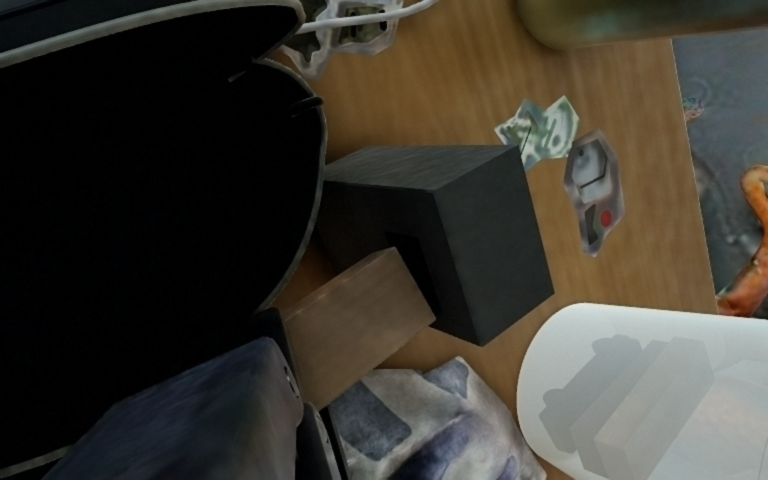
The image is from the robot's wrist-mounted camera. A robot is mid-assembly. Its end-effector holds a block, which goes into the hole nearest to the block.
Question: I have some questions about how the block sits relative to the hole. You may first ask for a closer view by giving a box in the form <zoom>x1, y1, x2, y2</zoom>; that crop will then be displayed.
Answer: <zoom>270, 160, 520, 410</zoom>
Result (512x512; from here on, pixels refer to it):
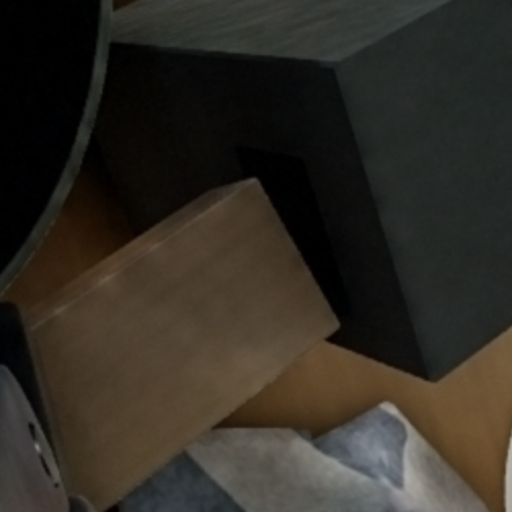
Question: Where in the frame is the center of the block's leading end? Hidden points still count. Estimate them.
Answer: [274, 255]
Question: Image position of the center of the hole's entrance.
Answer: [293, 232]
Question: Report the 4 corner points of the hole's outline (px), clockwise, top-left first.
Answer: [233, 144], [302, 158], [356, 323], [286, 298]
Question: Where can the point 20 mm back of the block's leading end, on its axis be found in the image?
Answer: [168, 331]
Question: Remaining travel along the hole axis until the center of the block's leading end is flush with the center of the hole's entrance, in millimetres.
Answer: 6.9 mm
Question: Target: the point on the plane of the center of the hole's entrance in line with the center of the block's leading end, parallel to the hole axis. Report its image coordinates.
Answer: [310, 233]
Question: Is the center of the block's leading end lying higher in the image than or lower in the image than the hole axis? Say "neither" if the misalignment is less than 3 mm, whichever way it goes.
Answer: neither
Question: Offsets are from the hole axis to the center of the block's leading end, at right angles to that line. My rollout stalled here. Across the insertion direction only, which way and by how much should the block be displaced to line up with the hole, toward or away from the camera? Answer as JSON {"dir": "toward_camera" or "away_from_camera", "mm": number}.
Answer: {"dir": "away_from_camera", "mm": 4.4}
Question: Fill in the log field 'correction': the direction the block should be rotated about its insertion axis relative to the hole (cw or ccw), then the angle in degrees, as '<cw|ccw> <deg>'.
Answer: cw 16
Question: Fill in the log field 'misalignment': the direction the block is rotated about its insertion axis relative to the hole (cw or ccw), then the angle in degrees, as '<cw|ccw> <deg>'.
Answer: ccw 16
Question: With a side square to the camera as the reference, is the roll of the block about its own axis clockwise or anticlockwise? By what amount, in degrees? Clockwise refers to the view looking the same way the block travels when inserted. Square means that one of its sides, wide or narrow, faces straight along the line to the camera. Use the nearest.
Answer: clockwise, 13 degrees
